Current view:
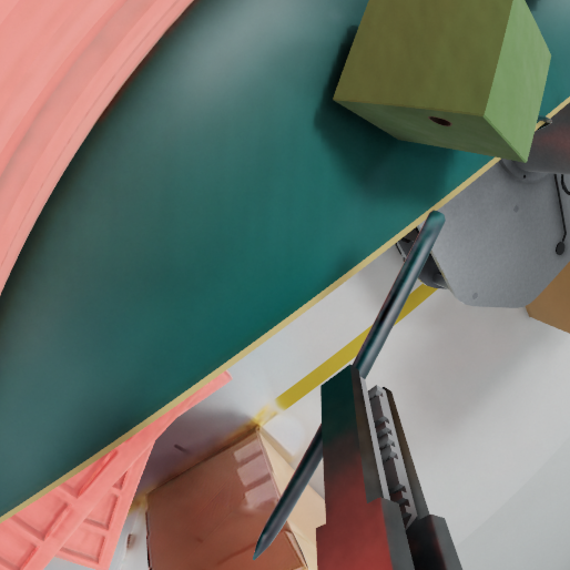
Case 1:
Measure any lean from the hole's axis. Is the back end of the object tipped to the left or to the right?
left

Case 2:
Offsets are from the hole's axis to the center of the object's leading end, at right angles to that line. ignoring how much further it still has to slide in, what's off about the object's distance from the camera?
it's too close

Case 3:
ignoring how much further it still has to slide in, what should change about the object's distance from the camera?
make it farther

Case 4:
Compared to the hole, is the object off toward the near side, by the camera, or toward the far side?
Toward the near side, 2.2 mm.

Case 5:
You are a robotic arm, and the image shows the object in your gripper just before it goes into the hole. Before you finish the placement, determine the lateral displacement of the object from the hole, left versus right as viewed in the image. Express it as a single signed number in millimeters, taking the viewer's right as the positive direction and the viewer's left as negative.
+8.1 mm

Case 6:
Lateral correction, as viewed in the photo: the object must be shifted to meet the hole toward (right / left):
Left

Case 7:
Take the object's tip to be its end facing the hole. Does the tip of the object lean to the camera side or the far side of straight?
It leans to the far side, by 8°.

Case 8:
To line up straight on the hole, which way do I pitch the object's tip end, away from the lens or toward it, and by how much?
Toward the lens, 8°
